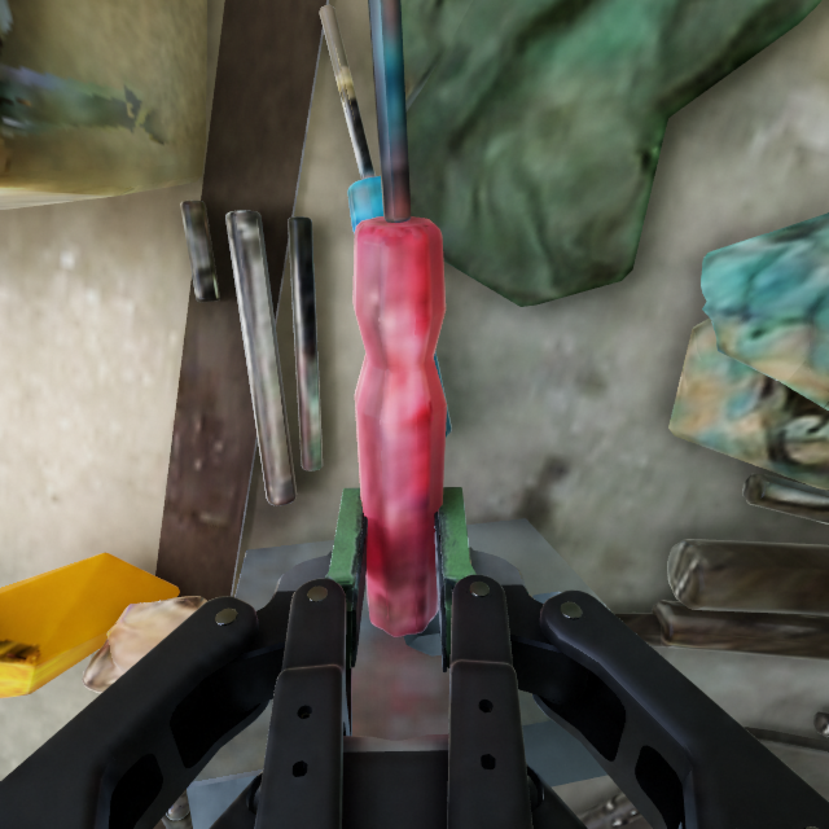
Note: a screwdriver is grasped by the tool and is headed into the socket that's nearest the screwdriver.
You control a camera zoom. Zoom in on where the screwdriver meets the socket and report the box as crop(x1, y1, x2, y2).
crop(250, 380, 600, 730)
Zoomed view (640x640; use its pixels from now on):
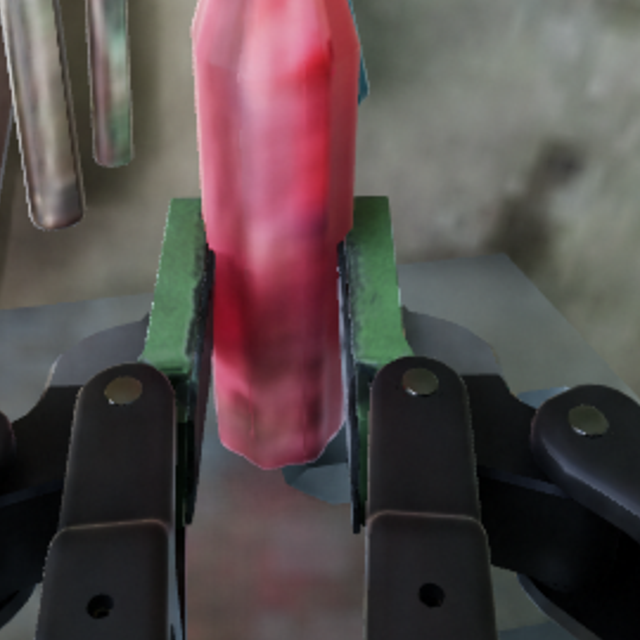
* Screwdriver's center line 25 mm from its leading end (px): (277, 322)
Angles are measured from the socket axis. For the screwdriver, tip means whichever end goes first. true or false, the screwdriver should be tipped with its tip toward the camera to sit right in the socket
true
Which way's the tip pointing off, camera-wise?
Away from the camera.
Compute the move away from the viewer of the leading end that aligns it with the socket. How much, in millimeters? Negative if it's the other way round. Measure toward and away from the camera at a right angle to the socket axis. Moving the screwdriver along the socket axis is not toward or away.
-0.3
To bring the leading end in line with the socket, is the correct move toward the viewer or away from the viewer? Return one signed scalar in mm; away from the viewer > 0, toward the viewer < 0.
-0.3
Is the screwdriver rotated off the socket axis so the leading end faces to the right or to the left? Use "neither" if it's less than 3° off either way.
neither
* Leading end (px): (279, 420)
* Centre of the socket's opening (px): (345, 457)
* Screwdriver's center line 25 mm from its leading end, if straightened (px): (274, 296)
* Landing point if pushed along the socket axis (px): (281, 457)
